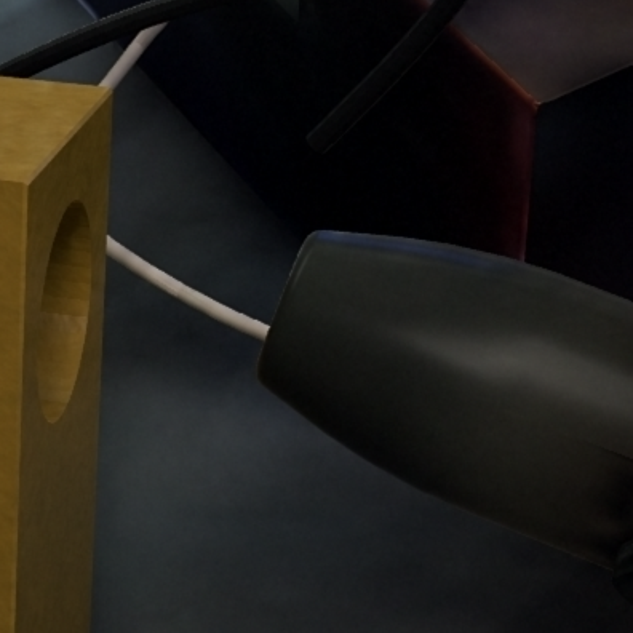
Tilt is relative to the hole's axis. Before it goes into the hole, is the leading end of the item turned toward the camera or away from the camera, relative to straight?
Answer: toward
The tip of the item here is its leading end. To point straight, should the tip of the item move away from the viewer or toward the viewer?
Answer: away
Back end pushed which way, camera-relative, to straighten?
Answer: Toward the camera.
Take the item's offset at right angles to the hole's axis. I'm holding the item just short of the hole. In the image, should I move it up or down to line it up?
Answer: down
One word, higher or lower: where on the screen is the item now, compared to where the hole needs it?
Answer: higher
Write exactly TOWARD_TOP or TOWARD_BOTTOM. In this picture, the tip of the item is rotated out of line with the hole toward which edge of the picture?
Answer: TOWARD_TOP
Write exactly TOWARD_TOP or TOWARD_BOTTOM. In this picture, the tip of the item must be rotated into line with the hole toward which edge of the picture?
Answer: TOWARD_BOTTOM
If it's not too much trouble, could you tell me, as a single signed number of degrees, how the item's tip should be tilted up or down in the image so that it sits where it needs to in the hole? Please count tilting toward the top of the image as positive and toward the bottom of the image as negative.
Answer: -14°
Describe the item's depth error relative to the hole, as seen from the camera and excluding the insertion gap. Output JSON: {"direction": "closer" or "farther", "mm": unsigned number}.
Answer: {"direction": "closer", "mm": 6}
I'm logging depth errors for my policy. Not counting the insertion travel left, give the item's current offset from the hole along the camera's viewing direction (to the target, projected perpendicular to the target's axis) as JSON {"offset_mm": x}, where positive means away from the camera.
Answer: {"offset_mm": -6}
